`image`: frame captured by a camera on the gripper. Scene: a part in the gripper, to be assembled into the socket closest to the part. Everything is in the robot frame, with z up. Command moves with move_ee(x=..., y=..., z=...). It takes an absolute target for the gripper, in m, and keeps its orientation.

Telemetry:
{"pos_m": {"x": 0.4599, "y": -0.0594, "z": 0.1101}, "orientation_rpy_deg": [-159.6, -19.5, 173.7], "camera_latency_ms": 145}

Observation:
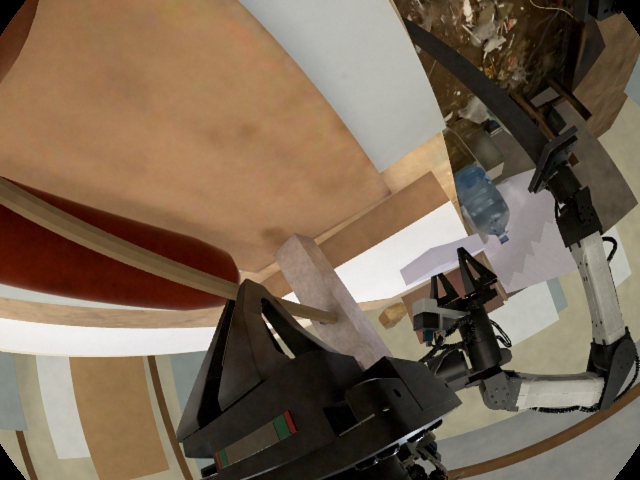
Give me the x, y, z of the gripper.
{"x": 0.4599, "y": -0.0594, "z": 0.1101}

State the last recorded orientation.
[-159.6, -19.5, 173.7]
